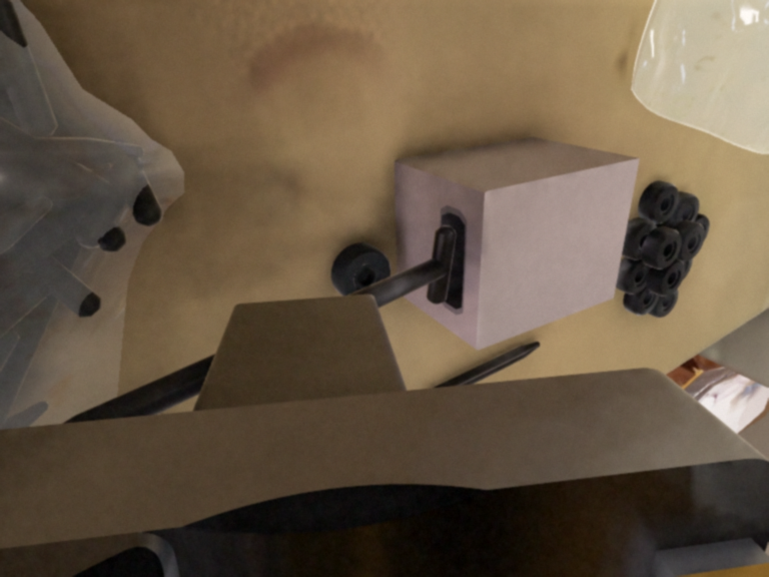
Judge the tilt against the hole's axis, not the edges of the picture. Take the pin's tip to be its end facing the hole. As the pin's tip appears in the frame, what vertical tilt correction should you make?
Tip tilted down
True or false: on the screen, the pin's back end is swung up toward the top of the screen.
False
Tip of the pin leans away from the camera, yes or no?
Yes
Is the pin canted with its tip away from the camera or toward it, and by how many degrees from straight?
Tip away from the camera, 14.5°
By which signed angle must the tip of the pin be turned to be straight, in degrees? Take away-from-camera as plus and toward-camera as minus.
-14.5°
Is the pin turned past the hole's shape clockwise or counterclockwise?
clockwise
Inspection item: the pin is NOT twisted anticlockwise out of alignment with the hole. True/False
True
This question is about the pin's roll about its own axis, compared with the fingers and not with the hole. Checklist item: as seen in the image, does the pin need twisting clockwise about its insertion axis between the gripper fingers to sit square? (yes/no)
No
